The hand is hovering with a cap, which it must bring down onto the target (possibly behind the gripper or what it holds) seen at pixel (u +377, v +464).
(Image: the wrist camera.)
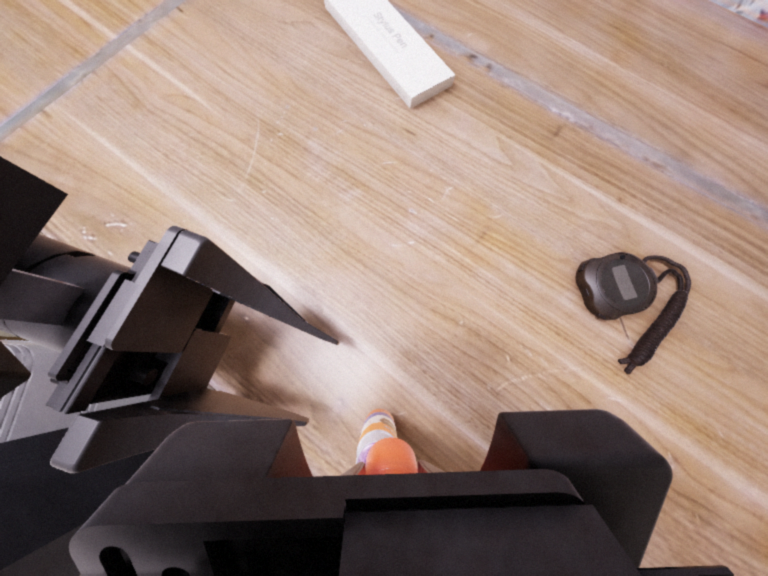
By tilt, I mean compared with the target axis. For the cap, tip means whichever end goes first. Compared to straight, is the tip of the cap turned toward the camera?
Yes
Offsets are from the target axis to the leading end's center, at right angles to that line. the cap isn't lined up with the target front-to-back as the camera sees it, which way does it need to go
back, away from the camera
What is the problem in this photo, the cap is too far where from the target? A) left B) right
B
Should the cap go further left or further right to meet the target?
left
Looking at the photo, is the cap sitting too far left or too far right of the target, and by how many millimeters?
Too far right, 7.3 mm
